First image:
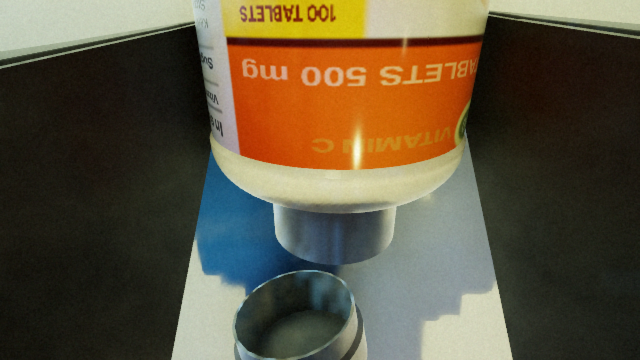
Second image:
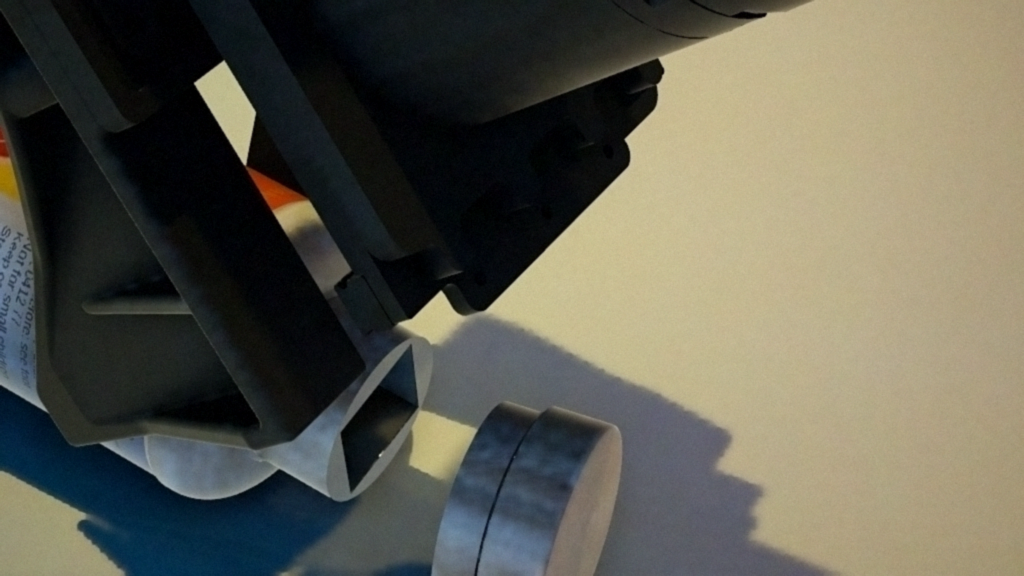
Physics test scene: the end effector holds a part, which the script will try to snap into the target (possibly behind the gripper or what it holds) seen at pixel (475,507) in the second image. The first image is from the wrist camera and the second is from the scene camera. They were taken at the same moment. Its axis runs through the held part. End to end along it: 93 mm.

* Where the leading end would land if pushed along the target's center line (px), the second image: [510, 461]
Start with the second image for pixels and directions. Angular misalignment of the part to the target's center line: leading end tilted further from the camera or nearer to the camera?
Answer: Nearer
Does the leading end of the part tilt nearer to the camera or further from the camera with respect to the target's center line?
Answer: Nearer
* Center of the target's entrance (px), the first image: [293, 308]
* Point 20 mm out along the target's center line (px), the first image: [279, 250]
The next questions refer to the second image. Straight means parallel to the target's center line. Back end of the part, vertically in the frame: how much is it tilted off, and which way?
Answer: 11°, up
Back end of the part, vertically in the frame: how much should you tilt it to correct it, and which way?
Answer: 11°, down
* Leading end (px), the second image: [380, 419]
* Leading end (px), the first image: [333, 225]
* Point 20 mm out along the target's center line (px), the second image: [364, 471]
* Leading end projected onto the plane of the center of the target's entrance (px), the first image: [346, 296]
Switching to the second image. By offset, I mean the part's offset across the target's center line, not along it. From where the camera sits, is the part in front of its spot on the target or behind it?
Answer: behind
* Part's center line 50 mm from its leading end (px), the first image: [338, 23]
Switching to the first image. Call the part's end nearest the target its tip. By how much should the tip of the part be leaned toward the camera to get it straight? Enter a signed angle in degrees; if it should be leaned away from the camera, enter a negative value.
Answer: 7°
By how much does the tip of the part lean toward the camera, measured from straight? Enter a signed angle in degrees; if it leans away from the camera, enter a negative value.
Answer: -7°
